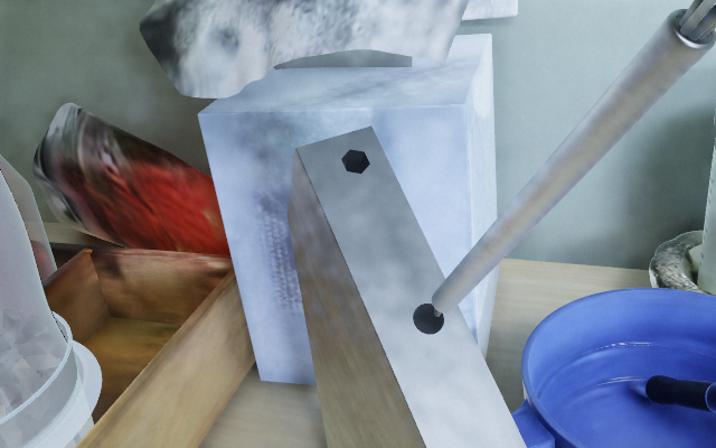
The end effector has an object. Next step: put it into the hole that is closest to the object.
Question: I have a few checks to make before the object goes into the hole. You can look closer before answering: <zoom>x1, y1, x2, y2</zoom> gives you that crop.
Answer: <zoom>380, 240, 500, 360</zoom>
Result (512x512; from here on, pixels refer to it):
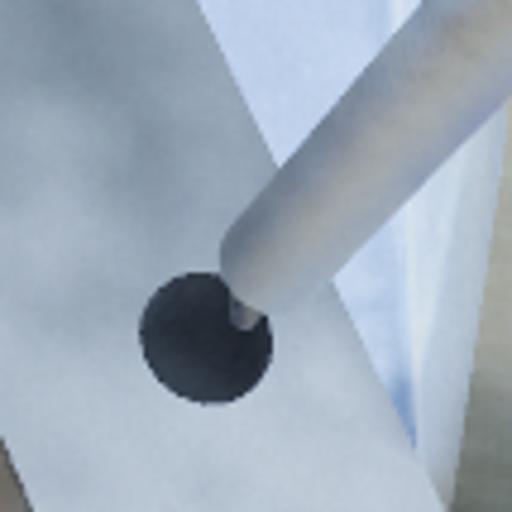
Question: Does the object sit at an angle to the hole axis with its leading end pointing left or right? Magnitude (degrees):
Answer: Left, 3°
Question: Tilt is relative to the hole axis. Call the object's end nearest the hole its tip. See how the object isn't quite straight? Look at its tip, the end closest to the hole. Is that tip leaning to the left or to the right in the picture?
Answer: Left
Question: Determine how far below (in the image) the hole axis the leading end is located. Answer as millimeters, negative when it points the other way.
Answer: -0.1
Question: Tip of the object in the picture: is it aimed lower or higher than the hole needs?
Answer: lower
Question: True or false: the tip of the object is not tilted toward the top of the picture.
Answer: True
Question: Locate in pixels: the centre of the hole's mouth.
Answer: [206, 338]
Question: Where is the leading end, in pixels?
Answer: [241, 295]
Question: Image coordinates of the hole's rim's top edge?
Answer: [203, 272]
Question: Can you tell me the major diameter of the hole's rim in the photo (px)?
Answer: 138 px
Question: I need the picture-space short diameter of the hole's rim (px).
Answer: 126 px
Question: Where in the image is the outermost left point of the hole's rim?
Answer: [139, 335]
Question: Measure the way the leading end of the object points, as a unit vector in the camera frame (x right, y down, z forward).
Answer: [-0.19, 0.43, 0.88]
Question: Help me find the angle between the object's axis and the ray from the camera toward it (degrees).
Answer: 26°
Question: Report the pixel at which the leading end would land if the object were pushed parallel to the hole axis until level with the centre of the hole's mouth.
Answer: [206, 335]
